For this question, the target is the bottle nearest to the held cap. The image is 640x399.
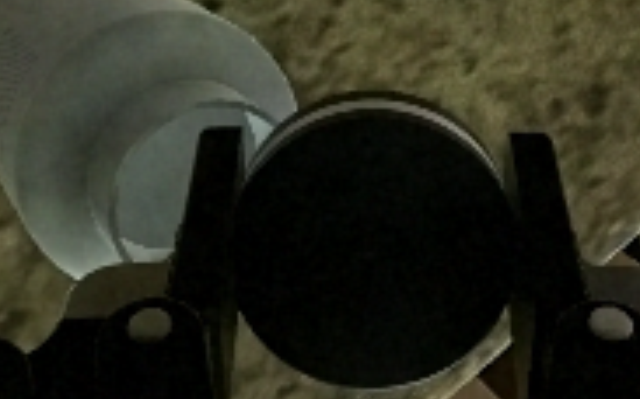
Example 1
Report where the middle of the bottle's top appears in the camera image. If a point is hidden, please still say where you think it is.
[209, 198]

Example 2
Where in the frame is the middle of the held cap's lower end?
[372, 218]

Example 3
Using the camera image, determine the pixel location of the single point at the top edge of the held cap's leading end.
[371, 88]

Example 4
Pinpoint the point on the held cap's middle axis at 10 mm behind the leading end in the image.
[372, 247]

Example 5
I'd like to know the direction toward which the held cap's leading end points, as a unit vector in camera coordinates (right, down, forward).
[-0.02, -0.19, 0.98]

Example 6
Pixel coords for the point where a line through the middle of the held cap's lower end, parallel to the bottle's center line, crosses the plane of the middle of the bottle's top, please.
[315, 176]

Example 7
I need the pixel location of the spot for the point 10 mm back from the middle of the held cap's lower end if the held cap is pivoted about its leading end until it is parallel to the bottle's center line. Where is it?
[404, 243]

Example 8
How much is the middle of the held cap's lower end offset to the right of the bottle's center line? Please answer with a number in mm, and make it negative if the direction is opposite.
17.9

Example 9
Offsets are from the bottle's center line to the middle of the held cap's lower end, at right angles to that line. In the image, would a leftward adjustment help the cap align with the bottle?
Yes

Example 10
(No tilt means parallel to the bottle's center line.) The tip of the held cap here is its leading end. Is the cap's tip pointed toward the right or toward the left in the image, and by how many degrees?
Toward the right, 27°
